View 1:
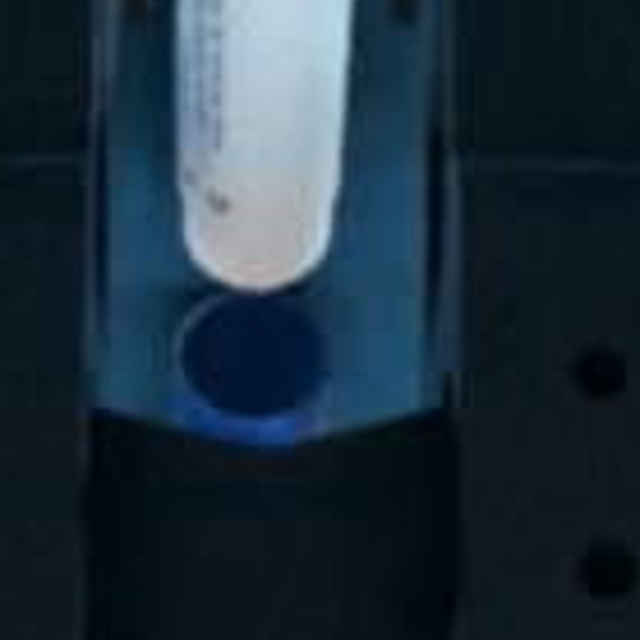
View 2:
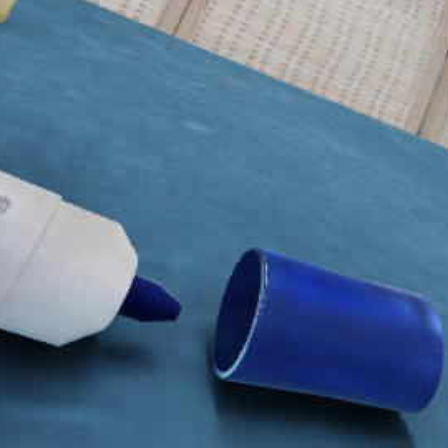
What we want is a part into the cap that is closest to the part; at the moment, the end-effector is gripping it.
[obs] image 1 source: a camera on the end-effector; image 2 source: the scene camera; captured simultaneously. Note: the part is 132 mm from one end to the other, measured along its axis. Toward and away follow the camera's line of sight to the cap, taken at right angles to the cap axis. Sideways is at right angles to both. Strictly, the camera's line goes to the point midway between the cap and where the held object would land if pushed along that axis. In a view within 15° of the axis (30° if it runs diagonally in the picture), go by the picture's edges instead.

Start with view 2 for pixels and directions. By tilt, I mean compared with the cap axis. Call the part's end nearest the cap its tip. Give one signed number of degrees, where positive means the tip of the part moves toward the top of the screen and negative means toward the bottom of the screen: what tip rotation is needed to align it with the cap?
5
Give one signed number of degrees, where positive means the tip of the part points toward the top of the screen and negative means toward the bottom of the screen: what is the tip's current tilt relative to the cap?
-5
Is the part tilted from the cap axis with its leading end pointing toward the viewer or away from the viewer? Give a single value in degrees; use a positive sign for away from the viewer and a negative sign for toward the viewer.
3
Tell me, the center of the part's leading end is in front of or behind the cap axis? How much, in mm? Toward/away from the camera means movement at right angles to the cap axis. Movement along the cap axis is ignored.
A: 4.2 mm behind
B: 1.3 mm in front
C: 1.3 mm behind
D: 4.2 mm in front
C
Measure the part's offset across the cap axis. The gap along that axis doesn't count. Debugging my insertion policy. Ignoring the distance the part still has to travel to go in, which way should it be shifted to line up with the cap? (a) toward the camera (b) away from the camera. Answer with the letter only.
a
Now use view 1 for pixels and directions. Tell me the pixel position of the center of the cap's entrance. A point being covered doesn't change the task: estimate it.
(252, 354)
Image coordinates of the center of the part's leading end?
(255, 288)
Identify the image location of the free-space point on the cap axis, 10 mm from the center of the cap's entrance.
(254, 294)
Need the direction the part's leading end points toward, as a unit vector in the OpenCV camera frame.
[-0.09, 0.61, 0.79]
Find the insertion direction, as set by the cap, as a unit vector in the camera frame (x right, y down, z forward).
[-0.09, 0.69, 0.72]
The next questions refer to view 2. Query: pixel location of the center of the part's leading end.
(177, 312)
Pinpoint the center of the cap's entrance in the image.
(237, 307)
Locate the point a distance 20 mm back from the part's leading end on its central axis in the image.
(26, 257)
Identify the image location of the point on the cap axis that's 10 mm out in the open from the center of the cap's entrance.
(166, 289)
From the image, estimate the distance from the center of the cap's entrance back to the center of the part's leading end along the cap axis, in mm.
7.5 mm
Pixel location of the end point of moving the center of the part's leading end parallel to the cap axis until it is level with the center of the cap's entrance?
(229, 324)
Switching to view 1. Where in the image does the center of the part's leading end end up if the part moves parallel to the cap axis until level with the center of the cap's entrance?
(254, 333)
